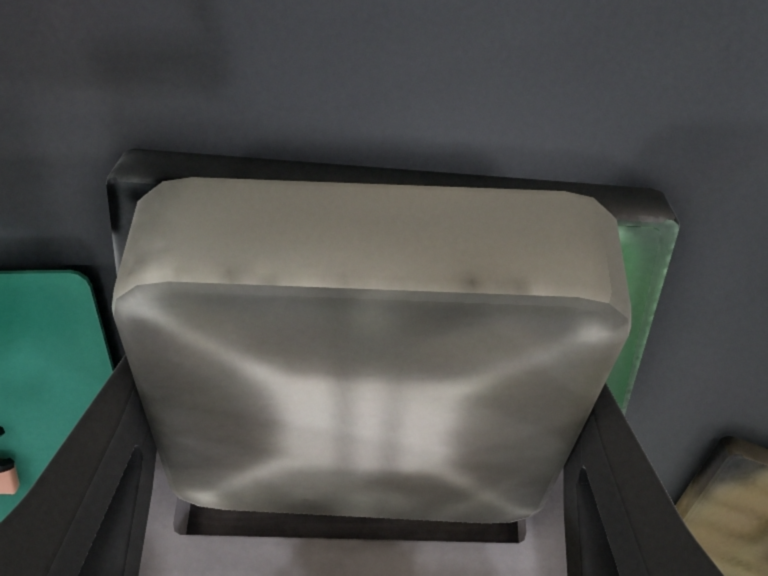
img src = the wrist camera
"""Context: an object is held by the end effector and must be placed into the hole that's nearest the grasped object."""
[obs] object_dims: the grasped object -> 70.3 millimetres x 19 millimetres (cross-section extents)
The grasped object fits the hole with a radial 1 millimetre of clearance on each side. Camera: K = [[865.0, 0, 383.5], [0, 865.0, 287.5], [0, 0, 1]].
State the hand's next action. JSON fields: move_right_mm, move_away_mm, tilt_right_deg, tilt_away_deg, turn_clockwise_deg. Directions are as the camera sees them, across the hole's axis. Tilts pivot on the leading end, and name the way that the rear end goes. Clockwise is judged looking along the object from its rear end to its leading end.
{"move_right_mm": -1.7, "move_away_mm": 0.4, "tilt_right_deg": -4, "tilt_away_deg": -4, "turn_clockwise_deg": 0}
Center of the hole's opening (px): (350, 488)
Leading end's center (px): (357, 474)
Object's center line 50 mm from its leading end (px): (366, 338)
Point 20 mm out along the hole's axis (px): (346, 453)
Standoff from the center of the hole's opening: 9 mm
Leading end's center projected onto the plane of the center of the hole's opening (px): (359, 489)
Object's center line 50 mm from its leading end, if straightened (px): (346, 359)
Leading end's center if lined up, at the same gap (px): (349, 473)
